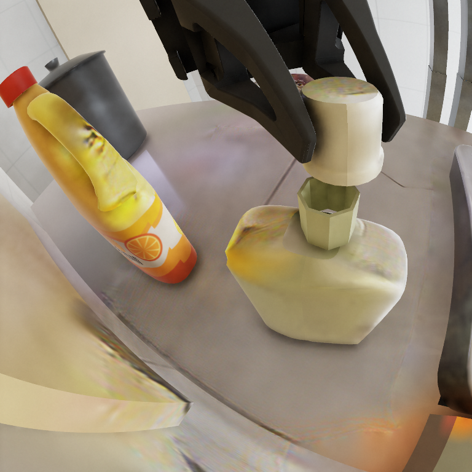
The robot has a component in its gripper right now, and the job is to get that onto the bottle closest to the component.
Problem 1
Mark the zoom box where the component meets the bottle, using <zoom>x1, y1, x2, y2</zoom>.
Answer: <zoom>210, 60, 400, 250</zoom>
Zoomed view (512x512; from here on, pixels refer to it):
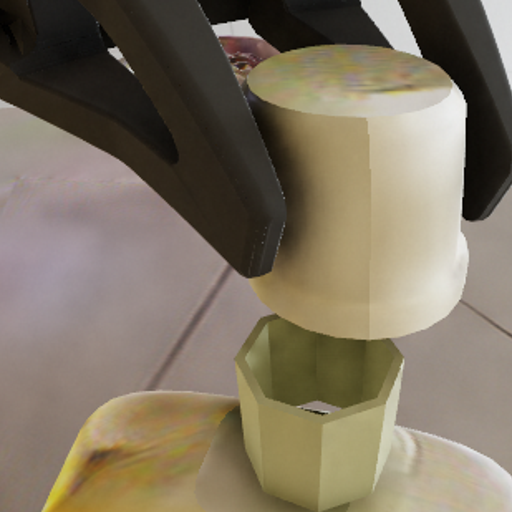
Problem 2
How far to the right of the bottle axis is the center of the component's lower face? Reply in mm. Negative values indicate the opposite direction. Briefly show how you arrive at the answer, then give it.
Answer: Bottom at [355, 262], bottle at [319, 357]
Gap along the axis ≈ 12.7 mm
Pushed straight on, it lands at [353, 332]
Its miss has a component of 33.6 px to the right
Scale that way ≈ 6.82 px/mm
Offset = 33.6 / 6.82 = 4.9 mm
Answer: 4.9
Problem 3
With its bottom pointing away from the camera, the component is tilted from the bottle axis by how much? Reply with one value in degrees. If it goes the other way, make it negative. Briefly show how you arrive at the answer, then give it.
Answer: If it were straight, the component would be seen about 54° from end-on
It's seen about 53° from end-on
Its upper end leans 54 - 53 = 1° nearer to the camera, so its bottom points further from the camera
Answer: 1
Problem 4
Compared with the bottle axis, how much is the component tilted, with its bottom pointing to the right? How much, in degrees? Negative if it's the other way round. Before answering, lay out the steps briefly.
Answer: Bottom at [355, 262]
20 mm back along its center line: [352, 126]
If it were straight, that would be at [353, 125]
The difference has a component of 0.6 px to the left
At about 8.55 px/mm, that's 0.6 / 8.55 = 0.1 mm
Its upper end leans asin(0.1 / 20) = 0° that way
Answer: 0
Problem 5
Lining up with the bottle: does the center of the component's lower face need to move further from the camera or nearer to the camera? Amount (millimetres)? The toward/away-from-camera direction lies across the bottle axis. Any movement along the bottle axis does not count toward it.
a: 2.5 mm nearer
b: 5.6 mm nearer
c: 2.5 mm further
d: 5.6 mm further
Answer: b
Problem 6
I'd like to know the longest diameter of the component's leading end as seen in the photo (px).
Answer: 220 px
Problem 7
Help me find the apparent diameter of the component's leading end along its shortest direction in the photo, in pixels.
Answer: 135 px
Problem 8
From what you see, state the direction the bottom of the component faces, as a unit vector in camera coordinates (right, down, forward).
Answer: [0.29, 0.57, 0.77]
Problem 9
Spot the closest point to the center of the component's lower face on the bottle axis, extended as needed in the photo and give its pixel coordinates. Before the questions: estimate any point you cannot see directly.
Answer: [318, 286]
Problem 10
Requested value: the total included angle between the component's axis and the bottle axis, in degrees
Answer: 1 deg
